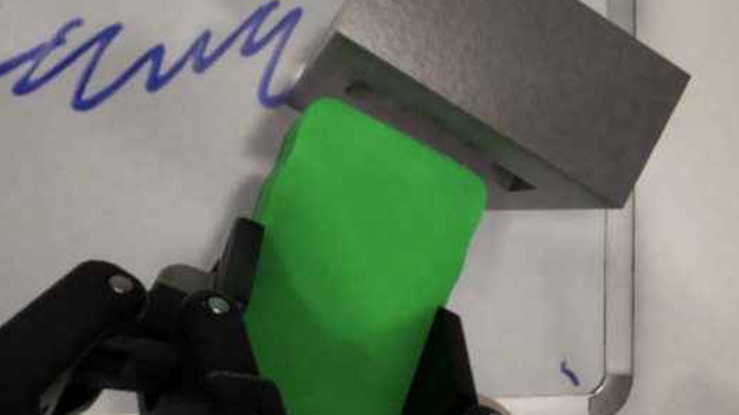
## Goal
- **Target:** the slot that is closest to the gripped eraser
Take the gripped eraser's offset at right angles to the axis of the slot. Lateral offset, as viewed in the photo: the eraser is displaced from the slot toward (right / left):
Left
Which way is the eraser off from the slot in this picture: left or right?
left
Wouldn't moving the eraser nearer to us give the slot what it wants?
No
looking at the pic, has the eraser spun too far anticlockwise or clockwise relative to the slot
clockwise
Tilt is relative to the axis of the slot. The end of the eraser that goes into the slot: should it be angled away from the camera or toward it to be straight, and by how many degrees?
Toward the camera, 10°
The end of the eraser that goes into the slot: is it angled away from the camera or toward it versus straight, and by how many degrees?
Away from the camera, 10°
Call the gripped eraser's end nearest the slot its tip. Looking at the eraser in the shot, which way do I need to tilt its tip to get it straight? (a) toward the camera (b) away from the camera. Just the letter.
a
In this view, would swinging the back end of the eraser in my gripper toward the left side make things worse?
No
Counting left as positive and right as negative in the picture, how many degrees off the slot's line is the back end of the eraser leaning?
-7°
